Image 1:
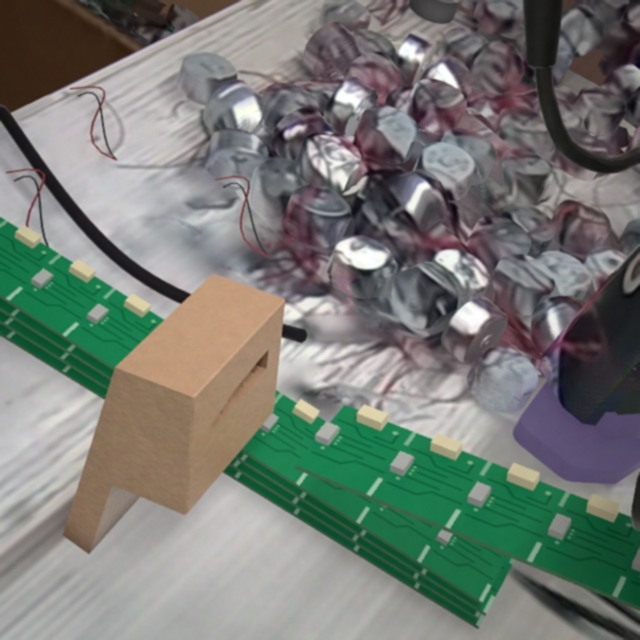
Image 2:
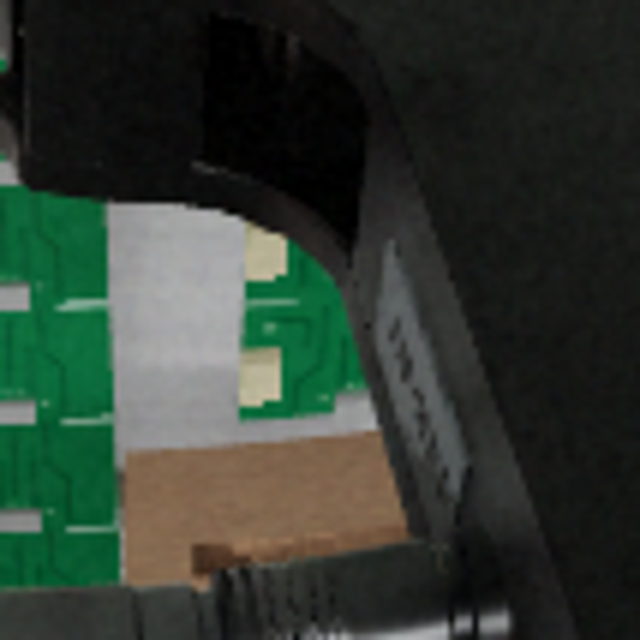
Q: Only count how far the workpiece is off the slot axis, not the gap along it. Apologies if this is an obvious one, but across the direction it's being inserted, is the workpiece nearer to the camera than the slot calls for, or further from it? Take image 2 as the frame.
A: further

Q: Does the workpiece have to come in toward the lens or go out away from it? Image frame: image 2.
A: in

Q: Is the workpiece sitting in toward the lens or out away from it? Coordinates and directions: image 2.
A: out

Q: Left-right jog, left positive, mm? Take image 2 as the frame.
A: 3.9 mm

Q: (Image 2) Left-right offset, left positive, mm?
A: -3.9 mm

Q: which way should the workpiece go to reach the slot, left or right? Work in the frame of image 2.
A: left

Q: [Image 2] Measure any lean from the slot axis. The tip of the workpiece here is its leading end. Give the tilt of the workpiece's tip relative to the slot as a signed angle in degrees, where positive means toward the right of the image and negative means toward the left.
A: -2°

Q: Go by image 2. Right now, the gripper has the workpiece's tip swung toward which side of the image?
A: Left

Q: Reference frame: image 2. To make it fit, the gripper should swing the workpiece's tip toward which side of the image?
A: Right
